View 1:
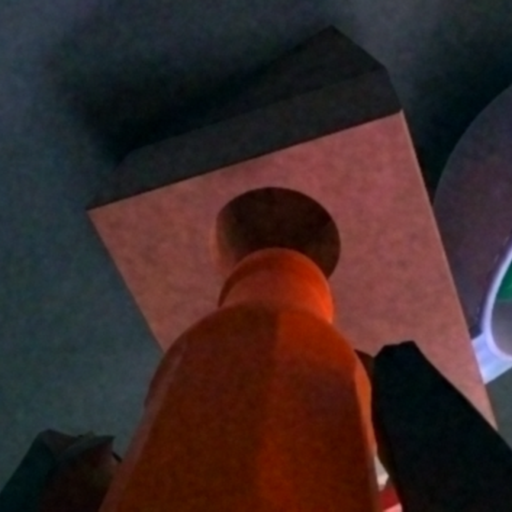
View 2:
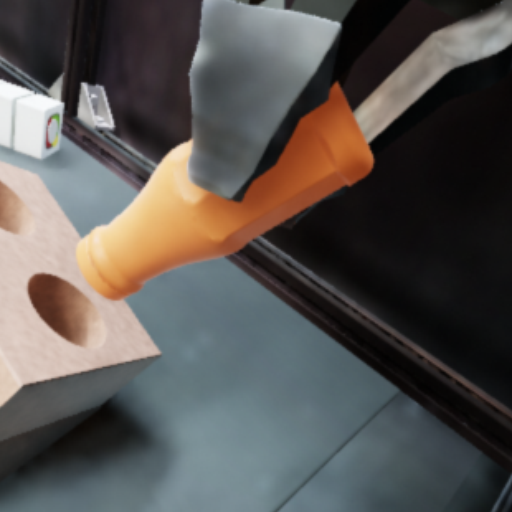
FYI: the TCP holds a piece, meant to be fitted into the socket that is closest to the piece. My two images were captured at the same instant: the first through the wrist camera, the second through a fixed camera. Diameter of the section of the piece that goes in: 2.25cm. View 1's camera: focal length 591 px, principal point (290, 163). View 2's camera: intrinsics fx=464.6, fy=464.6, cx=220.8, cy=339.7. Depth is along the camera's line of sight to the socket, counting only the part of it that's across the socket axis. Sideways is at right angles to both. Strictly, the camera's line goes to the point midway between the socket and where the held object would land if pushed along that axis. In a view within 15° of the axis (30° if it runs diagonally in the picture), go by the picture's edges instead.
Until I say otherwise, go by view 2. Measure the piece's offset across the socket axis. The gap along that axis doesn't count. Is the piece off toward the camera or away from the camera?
toward the camera

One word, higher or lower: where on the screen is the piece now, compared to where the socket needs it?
higher

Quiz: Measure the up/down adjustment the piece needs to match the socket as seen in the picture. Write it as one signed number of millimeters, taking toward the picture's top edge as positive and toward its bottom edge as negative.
-1.8 mm

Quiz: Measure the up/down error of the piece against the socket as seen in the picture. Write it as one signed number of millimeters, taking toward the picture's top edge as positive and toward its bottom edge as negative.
+1.8 mm

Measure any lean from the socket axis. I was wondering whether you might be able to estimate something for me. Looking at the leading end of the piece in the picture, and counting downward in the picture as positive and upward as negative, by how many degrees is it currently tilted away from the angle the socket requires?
-9°

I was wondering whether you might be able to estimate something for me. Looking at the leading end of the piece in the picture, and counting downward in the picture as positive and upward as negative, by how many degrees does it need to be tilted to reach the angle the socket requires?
+9°

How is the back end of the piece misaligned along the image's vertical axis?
Tilted down

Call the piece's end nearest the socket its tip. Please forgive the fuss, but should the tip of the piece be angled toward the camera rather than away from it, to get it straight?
Yes

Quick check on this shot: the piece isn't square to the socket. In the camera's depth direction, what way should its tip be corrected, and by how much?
Toward the camera, 10°

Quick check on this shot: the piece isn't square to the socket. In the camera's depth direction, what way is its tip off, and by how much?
Away from the camera, 10°
